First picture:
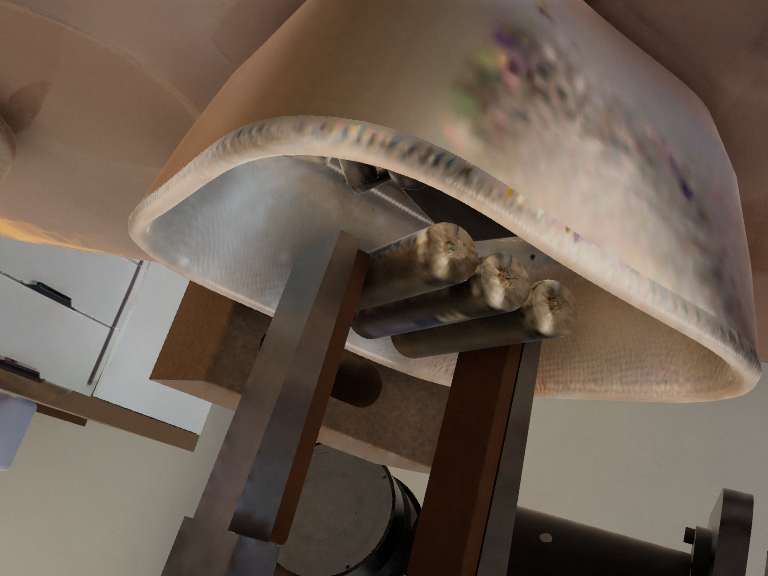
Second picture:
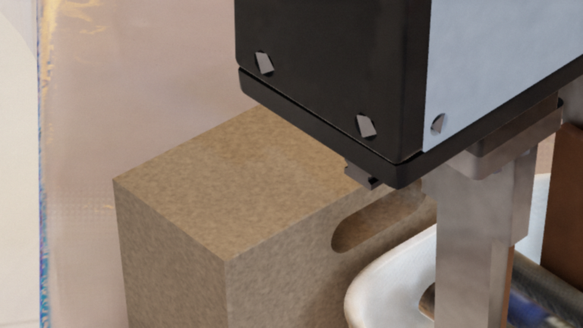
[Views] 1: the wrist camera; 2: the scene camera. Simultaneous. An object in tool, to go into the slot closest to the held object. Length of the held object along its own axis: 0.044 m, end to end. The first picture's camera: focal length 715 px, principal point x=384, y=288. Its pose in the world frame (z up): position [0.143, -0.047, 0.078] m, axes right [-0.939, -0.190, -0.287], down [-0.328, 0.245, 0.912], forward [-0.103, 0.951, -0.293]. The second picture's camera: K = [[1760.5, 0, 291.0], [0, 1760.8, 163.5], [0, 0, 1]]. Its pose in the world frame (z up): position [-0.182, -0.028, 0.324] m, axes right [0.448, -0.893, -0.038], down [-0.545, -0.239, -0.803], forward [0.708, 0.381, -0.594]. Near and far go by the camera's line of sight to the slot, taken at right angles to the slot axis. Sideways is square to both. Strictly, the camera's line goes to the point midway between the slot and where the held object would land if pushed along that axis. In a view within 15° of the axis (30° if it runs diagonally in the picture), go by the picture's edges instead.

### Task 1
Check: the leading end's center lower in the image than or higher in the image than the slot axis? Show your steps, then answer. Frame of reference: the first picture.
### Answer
Leading end at x=367, y=316, slot at x=323, y=368
Gap along the axis ≈ 23.1 mm
Pushed straight in, it lands at x=315, y=323
Its miss has a component of 45.1 px toward the top of the picture
Scale that way ≈ 4.36 px/mm
Offset = 45.1 / 4.36 = 10.3 mm
So: Higher
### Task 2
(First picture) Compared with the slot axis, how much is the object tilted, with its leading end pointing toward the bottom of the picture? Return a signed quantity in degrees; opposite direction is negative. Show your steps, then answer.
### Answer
Leading end at x=367, y=316
30 mm back along its center line: x=455, y=294
If it were straight, that would be at x=459, y=304
The difference has a component of 10.8 px toward the top of the picture
At about 5.96 px/mm, that's 10.8 / 5.96 = 1.8 mm
Its back end leans asin(1.8 / 30) = 3° that way, so its leading end points toward the bottom of the picture
So: 3
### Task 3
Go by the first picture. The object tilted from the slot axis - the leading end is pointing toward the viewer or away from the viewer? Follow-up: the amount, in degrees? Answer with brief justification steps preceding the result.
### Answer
Leading end at x=367, y=316
30 mm back along its center line: x=455, y=294
If it were straight, that would be at x=459, y=304
The difference has a component of 2.7 px toward the viewer
At about 4.7 px/mm, that's 2.7 / 4.7 = 0.6 mm
Its back end leans asin(0.6 / 30) = 1° that way, so its leading end points away from the viewer
So: 1° away
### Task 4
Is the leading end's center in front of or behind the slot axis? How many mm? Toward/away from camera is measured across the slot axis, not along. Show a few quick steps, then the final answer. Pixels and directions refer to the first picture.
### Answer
The first picture: leading end at x=367, y=316, slot at x=323, y=368
The second picture: leading end at x=460, y=275, slot at x=380, y=215
Let g be the gap along the axis, d the offset away from the first picture's camera, and s the offset downward in the first picture
s ≈ -10.3 mm
In the first picture it looks 8.9 mm out along the axis: 0.46 g + 0.89 d + 0.06 s = 8.9
In the second picture it looks 24.8 mm out along the axis: 0.82 g - 0.16 d - 0.55 s = 24.8
Solving: g = 23.1 mm, d = -1.2 mm
So: 1.2 mm in front
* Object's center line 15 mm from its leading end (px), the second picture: x=506, y=305
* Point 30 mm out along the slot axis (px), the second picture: x=465, y=271
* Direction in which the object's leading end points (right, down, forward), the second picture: [-0.69, -0.45, 0.57]
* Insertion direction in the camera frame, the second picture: [-0.65, -0.43, 0.62]
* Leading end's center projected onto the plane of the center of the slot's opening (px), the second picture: x=396, y=233
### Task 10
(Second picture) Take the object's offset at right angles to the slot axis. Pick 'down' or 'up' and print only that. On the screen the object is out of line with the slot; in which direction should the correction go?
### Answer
up
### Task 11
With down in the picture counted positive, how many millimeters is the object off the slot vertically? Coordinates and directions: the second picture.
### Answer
1.6 mm
